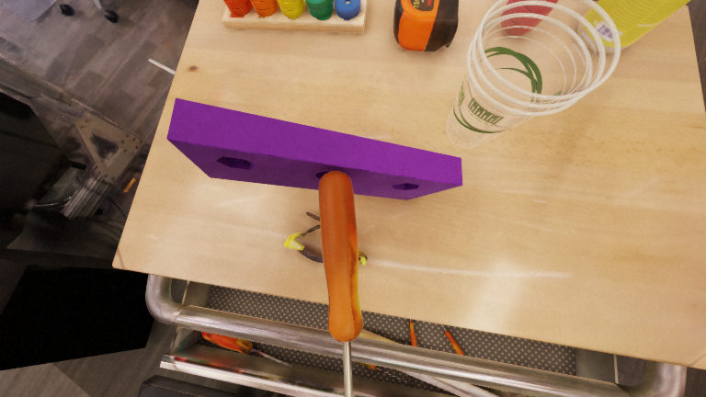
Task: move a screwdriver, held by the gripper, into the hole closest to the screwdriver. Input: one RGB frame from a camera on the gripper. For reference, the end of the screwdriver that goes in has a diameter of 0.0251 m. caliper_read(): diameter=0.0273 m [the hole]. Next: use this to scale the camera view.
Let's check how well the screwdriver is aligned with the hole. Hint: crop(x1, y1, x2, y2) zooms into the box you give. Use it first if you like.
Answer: crop(240, 160, 420, 340)
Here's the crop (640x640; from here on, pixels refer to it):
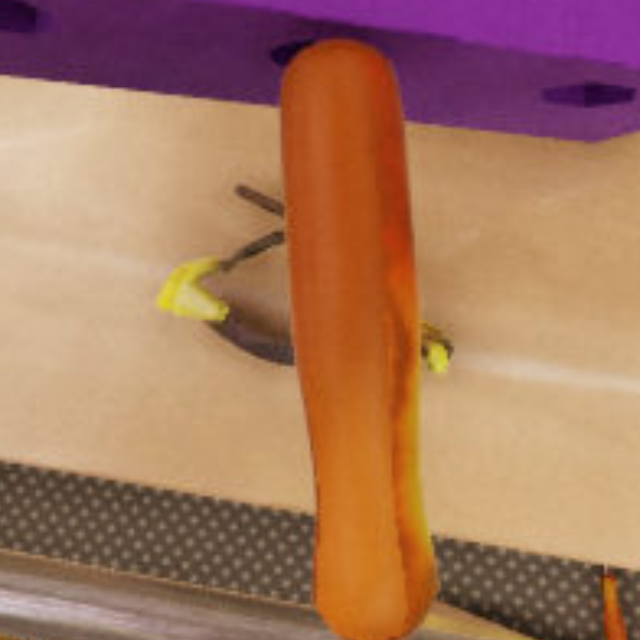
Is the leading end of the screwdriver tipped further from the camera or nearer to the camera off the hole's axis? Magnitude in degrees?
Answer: 2.2° further
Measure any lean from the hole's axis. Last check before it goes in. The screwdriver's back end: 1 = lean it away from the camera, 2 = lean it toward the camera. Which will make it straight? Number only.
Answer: 1
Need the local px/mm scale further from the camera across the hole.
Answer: 1.2
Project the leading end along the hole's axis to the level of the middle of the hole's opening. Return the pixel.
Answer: (337, 35)
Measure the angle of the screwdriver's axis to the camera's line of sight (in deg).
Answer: 70.7
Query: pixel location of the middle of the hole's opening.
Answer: (328, 60)
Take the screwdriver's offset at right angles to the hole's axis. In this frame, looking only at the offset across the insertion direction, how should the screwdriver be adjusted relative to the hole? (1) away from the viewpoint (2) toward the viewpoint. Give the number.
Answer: 1
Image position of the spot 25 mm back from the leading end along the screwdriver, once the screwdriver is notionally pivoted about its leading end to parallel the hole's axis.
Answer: (330, 163)
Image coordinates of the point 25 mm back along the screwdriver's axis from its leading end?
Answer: (344, 162)
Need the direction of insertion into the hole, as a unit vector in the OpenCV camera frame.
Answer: [0.04, -0.98, 0.19]
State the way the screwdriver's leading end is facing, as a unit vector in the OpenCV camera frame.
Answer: [-0.07, -0.98, 0.21]
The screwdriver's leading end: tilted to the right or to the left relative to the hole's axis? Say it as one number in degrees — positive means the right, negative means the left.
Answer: -6.3
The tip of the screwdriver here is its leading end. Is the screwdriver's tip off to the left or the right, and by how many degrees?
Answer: The left, 6.3°
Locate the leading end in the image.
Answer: (337, 44)
